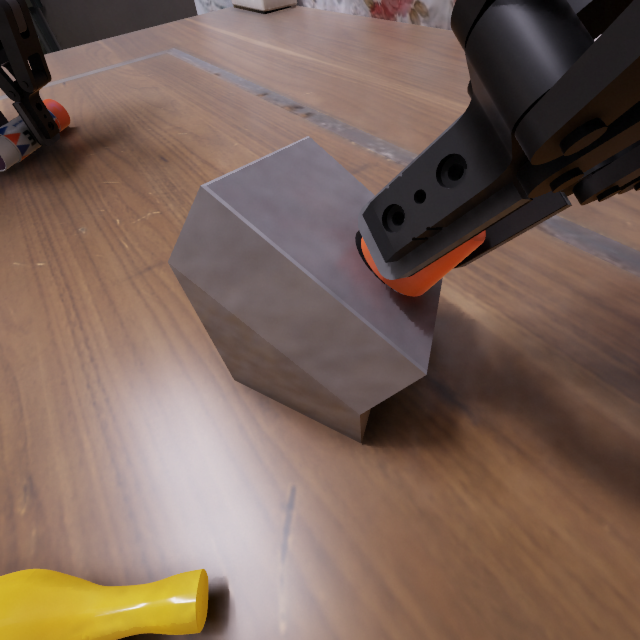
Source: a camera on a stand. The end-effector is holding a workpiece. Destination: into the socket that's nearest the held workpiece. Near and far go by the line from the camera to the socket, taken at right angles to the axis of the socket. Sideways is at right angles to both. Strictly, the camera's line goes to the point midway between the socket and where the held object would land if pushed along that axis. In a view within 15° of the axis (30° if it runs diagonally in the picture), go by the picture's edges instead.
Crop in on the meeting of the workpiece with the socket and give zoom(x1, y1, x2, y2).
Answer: zoom(320, 190, 450, 320)
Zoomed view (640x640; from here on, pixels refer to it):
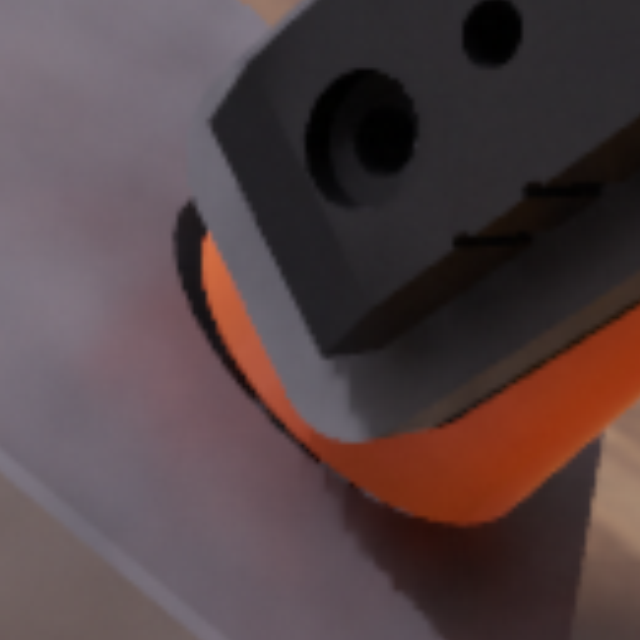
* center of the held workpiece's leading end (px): (369, 356)
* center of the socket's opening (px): (344, 347)
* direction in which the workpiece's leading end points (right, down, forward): [-0.51, 0.53, 0.68]
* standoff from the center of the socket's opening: 0.1 cm
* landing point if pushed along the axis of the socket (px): (356, 368)

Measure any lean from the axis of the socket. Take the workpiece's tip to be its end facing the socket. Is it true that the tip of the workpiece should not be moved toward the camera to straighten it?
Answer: No

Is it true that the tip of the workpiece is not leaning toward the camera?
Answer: Yes
